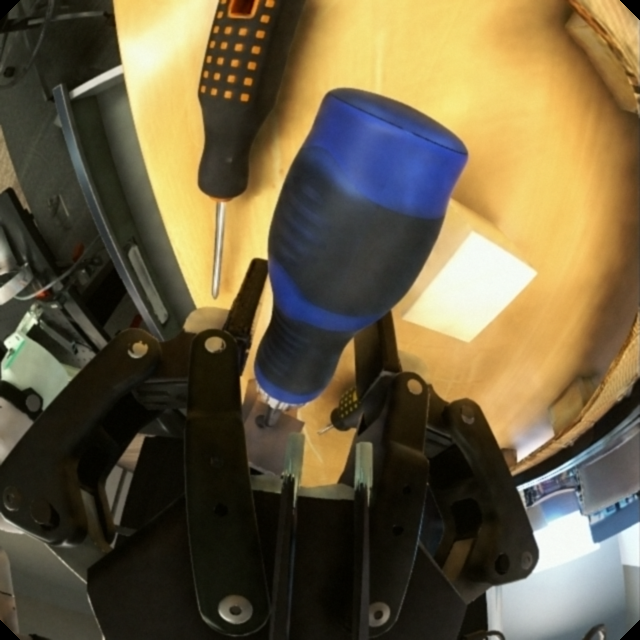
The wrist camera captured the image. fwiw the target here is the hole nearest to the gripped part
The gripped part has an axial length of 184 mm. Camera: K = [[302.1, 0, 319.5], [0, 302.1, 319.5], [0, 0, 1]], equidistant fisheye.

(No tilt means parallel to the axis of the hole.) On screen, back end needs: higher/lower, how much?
Lower, 7°
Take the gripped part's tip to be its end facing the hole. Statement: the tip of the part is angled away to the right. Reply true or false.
false
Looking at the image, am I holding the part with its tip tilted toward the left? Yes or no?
Yes
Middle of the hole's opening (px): (261, 421)
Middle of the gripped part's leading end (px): (269, 421)
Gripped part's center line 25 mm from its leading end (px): (275, 408)
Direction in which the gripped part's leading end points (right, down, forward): [-0.28, 0.60, 0.75]
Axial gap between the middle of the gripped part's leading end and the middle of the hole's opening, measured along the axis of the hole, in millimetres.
Hard to tell when looking along the axis: about 0 to 14 mm. A look from the side would settle it.
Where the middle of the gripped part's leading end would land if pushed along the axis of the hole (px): (269, 421)
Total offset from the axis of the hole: 5 mm
